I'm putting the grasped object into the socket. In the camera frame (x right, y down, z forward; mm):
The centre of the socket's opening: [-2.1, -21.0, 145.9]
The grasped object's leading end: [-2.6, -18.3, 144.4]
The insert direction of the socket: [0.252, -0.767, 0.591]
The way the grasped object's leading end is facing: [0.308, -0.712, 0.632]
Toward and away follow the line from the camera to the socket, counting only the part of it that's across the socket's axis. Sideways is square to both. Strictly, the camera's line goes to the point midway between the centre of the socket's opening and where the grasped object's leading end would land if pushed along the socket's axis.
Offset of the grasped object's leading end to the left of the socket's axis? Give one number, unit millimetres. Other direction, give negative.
0
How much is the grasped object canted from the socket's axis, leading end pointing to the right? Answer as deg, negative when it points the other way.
4
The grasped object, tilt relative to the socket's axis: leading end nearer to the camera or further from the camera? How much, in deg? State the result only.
further, 3°
